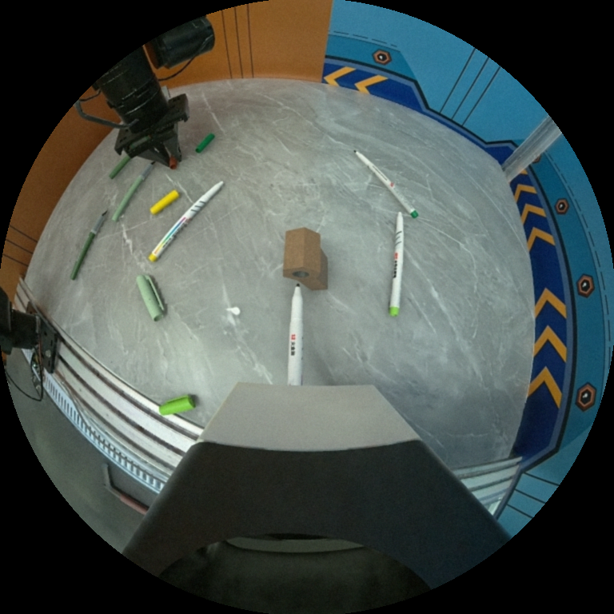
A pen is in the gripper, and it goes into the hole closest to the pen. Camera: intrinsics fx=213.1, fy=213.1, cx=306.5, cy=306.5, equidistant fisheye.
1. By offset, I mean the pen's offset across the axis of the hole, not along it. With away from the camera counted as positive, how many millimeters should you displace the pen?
-8 mm
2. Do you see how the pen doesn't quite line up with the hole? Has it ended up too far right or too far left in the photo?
It's ended up too far left.
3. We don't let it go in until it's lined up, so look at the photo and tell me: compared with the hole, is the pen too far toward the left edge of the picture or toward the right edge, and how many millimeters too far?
Toward the left edge, 2 mm
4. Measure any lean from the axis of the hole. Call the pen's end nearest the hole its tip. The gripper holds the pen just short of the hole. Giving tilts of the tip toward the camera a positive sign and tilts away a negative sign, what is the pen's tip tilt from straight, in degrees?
-11°
